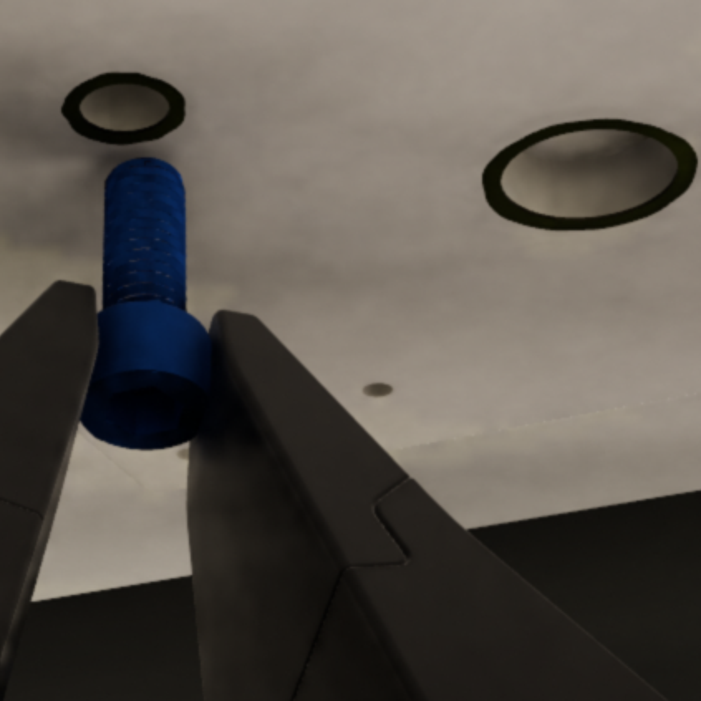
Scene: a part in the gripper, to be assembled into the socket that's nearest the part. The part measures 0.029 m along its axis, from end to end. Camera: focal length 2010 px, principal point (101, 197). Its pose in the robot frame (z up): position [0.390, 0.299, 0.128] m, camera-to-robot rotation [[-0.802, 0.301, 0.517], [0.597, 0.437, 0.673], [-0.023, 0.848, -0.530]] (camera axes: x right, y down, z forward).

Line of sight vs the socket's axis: 56°
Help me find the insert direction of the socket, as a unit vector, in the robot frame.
[0.00, 0.00, -1.00]
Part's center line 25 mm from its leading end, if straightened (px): (141, 406)
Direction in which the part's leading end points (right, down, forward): [0.02, -0.73, 0.68]
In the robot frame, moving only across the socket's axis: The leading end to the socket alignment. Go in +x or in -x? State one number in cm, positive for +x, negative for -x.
-0.32
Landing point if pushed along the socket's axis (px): (145, 156)
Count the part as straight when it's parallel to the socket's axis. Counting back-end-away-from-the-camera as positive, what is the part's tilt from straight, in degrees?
-11 degrees
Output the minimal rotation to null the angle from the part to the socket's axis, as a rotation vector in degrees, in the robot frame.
[-8, 7, 0]
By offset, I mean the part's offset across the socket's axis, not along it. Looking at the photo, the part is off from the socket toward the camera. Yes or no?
No
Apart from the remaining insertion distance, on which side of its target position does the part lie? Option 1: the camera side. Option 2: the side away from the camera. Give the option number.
2
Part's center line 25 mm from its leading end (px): (144, 379)
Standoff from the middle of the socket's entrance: 0.35 cm
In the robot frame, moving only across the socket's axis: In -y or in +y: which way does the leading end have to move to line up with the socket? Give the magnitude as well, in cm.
-y, 0.81 cm
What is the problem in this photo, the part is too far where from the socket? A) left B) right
B
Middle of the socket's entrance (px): (124, 109)
